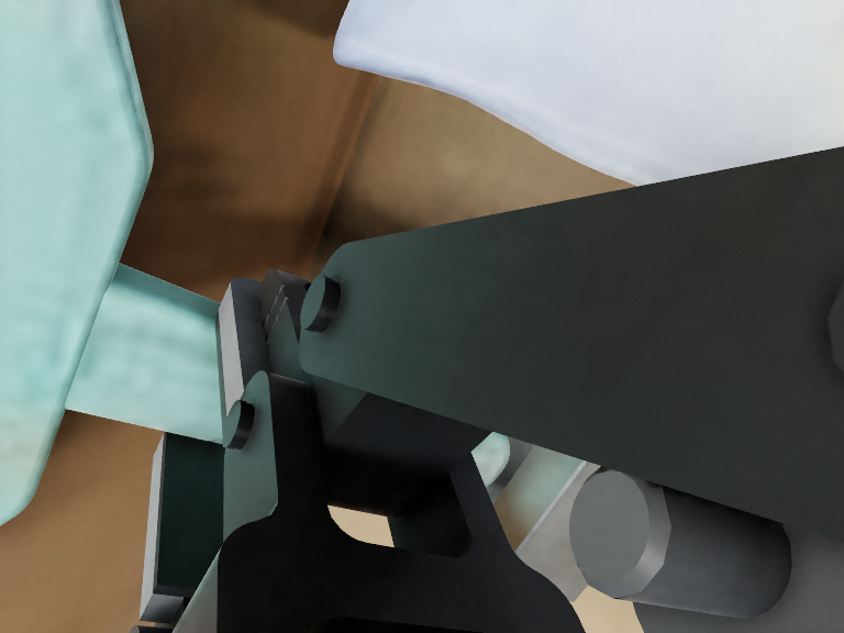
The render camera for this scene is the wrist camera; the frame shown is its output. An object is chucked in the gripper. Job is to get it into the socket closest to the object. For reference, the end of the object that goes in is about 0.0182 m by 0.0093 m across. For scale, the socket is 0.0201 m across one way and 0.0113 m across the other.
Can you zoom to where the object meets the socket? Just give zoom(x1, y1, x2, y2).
zoom(440, 380, 620, 560)
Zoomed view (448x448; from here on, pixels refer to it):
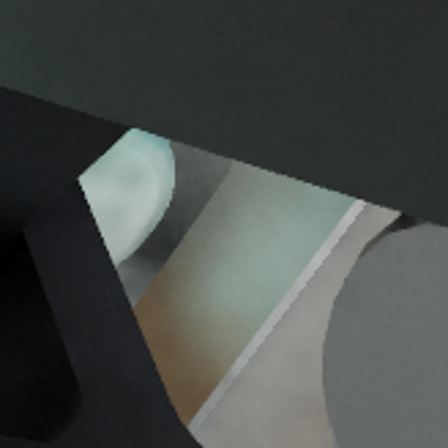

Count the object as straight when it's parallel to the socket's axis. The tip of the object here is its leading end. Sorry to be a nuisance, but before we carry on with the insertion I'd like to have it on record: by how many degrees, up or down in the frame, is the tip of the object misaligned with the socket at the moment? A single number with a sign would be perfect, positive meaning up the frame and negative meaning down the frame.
-1.5°

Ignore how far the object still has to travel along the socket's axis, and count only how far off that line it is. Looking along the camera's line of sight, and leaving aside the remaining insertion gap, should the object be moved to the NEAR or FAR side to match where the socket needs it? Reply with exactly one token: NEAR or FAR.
FAR

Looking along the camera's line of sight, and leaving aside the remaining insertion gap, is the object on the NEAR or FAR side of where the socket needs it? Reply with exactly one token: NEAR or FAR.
NEAR

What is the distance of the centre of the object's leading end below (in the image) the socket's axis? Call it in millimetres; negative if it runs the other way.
0.3

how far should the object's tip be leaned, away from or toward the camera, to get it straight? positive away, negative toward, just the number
-2.1°

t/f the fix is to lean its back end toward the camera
false

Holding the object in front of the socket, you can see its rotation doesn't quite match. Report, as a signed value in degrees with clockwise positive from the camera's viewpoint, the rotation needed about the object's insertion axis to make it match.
+3.7 degrees

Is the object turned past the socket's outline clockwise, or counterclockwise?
counterclockwise
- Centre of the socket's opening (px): [156, 198]
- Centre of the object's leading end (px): [142, 198]
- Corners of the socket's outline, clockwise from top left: [194, 66], [242, 153], [117, 331], [79, 238]
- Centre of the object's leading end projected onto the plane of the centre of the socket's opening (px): [169, 205]
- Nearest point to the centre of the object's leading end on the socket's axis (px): [129, 191]
